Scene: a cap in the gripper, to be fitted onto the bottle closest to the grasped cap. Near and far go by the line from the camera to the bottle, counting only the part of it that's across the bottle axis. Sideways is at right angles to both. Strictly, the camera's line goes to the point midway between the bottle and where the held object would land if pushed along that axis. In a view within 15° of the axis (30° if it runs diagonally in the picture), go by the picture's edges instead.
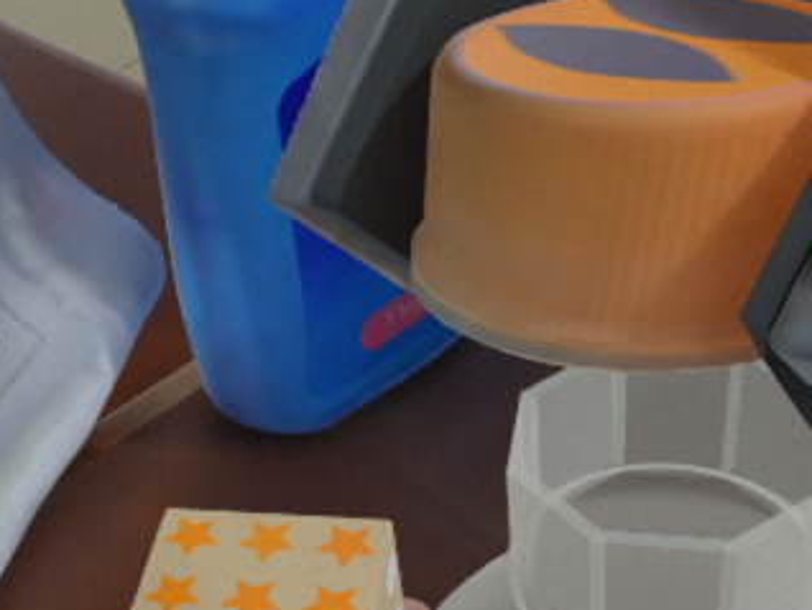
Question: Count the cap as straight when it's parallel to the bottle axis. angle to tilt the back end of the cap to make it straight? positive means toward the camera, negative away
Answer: +11°
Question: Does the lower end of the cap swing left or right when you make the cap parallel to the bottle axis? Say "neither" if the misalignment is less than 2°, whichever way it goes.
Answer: right
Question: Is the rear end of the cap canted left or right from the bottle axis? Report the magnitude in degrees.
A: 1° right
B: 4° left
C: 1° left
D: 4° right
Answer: D
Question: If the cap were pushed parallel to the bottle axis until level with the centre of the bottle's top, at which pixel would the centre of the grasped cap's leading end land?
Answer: (618, 422)
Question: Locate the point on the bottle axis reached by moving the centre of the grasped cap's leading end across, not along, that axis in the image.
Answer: (679, 289)
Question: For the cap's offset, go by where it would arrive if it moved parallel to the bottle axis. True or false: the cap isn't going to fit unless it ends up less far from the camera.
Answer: True
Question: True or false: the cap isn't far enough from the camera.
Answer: False
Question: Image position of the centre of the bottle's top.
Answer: (670, 437)
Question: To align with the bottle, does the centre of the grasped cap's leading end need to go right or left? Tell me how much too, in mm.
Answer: right, 4.3 mm
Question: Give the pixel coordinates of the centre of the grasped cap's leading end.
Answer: (621, 277)
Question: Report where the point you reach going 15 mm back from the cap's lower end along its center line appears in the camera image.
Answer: (641, 103)
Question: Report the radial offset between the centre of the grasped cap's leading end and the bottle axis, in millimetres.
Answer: 4.6 mm
